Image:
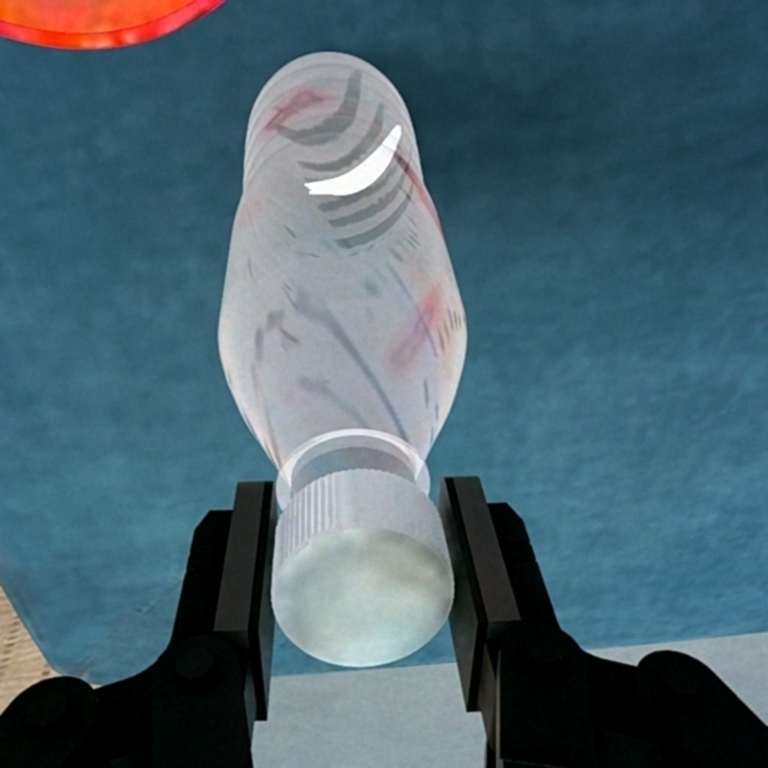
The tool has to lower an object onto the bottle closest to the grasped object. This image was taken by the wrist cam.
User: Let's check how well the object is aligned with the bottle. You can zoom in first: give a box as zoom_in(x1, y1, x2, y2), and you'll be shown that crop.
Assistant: zoom_in(180, 380, 480, 680)
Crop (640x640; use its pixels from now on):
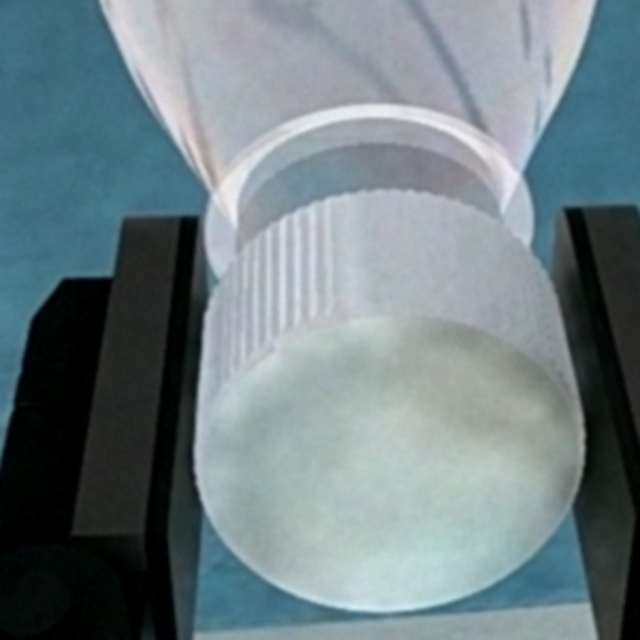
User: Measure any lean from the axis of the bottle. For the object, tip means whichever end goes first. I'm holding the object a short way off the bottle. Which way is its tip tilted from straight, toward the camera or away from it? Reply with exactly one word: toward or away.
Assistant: away
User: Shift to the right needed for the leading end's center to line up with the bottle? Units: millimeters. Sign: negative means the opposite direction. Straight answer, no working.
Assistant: -0.5
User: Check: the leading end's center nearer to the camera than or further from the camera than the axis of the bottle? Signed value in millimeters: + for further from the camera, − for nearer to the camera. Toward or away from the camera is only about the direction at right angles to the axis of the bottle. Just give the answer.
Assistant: -0.1
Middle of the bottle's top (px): (370, 238)
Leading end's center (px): (382, 340)
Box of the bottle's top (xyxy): [205, 119, 534, 343]
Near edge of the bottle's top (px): (362, 118)
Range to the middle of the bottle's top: 16.2 cm
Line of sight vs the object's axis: 37°
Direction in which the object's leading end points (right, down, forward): [-0.07, -0.43, 0.90]
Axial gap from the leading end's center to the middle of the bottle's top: 12.6 mm
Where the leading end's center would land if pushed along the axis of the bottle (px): (375, 237)
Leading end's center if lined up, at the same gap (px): (377, 341)
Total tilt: 14°
